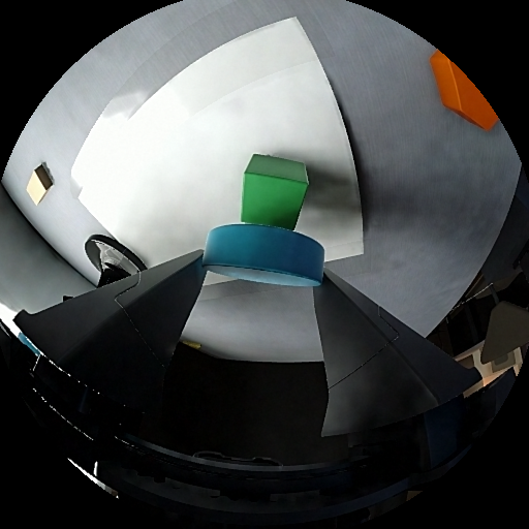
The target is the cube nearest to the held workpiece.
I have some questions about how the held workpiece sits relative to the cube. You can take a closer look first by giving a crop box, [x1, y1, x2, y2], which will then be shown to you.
[200, 130, 380, 310]
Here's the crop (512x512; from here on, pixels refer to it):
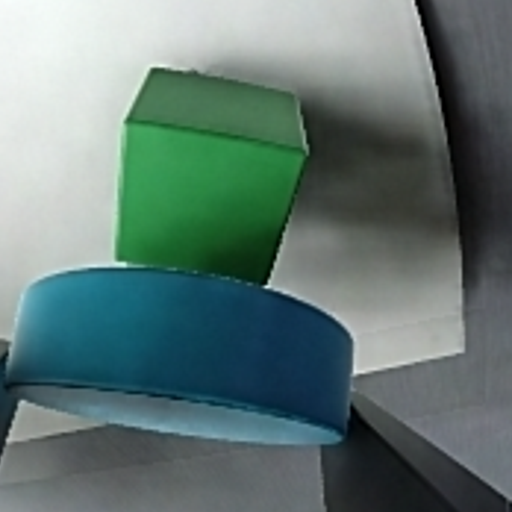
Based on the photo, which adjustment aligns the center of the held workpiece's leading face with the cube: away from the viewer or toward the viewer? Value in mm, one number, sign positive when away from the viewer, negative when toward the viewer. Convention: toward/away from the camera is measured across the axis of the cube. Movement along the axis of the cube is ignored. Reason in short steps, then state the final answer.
Leading end at (186,329), cube at (202,211)
Gap along the axis ≈ 12.1 mm
Pushed straight on, it lands at (193,279)
Its miss has a component of 68.2 px away from the viewer
Scale that way ≈ 4.87 px/mm
Offset = 68.2 / 4.87 = 14.0 mm
Answer: -14.0
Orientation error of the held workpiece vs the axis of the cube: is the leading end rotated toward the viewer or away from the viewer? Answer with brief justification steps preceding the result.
If it were straight, the held workpiece would be seen about 46° from end-on
It's seen about 75° from end-on
Its rear end leans 75 - 46 = 29° away from the viewer, so its leading end points toward the viewer
Answer: Toward
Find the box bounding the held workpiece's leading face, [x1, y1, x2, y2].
[22, 263, 354, 368]
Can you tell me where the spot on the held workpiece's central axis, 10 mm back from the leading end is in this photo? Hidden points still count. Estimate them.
(177,392)
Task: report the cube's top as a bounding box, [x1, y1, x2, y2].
[111, 118, 312, 290]
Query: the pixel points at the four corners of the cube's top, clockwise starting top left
(120,118), (312,152), (268,290), (111,264)
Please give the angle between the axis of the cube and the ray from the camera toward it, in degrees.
33°
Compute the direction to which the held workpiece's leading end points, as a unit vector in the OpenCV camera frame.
[0.14, -0.98, 0.16]
